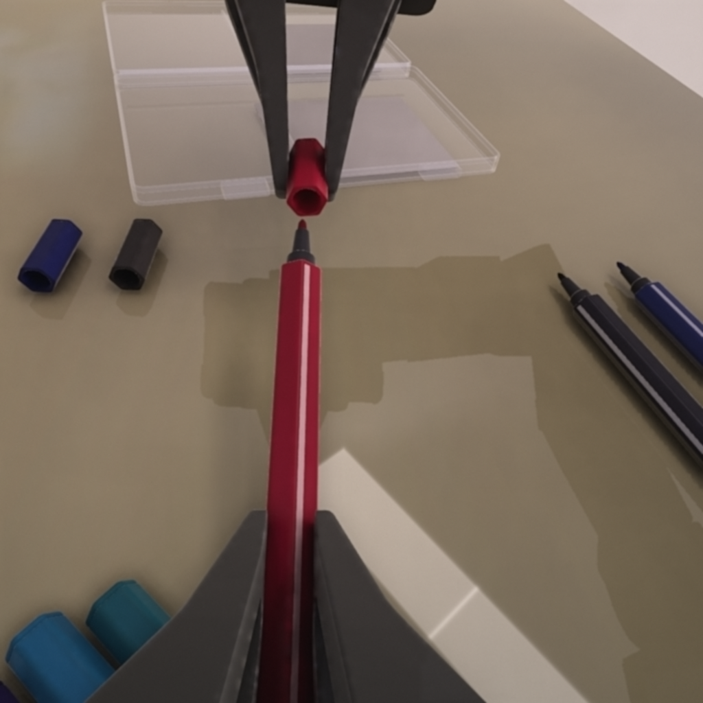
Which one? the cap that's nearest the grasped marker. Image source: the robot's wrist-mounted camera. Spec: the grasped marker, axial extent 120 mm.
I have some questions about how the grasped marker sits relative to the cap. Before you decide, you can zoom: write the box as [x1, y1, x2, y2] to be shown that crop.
[200, 130, 410, 340]
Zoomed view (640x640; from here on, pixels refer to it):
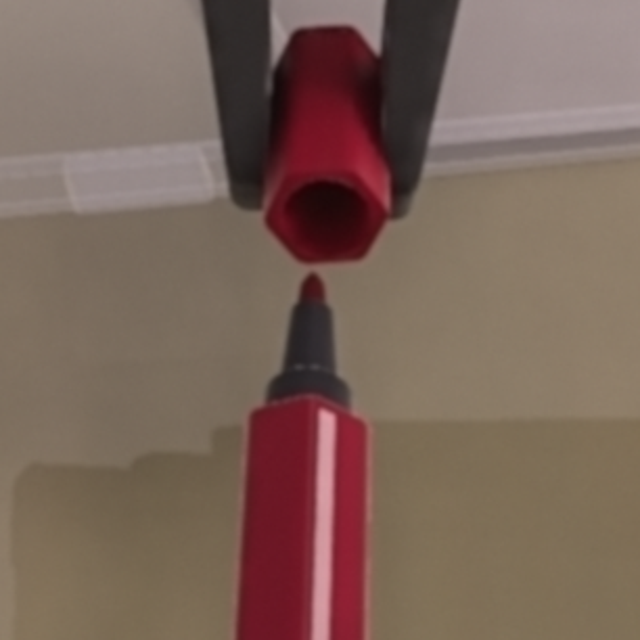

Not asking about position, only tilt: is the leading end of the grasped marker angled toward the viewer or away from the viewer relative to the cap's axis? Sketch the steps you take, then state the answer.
If it were straight, the grasped marker would be seen about 36° from end-on
It's seen about 47° from end-on
Its rear end leans 47 - 36 = 11° away from the viewer, so its leading end points toward the viewer
Final answer: toward

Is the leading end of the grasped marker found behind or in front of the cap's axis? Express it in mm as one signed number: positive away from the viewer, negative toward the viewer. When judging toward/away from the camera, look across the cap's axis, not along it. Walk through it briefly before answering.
Leading end at [313, 272], cap at [326, 219]
Gap along the axis ≈ 11.6 mm
Pushed straight in, it lands at [315, 194]
Its miss has a component of 24.4 px toward the viewer
Scale that way ≈ 9.37 px/mm
Offset = 24.4 / 9.37 = 2.6 mm
Final answer: -2.6
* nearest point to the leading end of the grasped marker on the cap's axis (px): [324, 297]
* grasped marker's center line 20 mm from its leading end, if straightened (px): [309, 426]
